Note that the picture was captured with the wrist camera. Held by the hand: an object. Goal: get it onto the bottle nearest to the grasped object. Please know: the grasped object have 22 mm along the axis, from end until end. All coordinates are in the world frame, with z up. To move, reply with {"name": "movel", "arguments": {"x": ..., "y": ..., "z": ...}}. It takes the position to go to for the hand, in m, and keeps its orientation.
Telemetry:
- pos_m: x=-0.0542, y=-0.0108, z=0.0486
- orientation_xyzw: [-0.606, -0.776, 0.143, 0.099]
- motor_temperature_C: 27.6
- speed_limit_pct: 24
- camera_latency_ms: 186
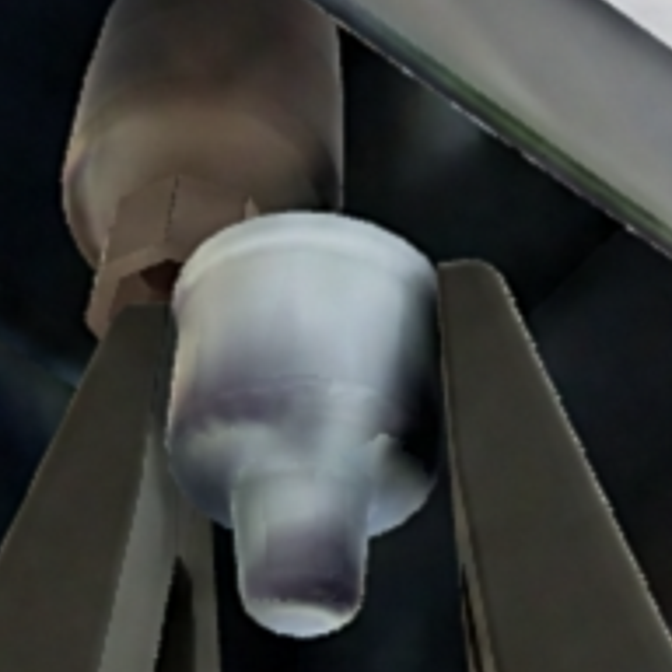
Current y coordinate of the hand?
-0.0108 m

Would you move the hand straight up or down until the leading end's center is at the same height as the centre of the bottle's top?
{"name": "movel", "arguments": {"x": -0.0542, "y": -0.0108, "z": 0.0422}}

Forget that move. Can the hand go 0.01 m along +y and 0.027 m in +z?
{"name": "movel", "arguments": {"x": -0.0542, "y": -0.0008, "z": 0.0756}}
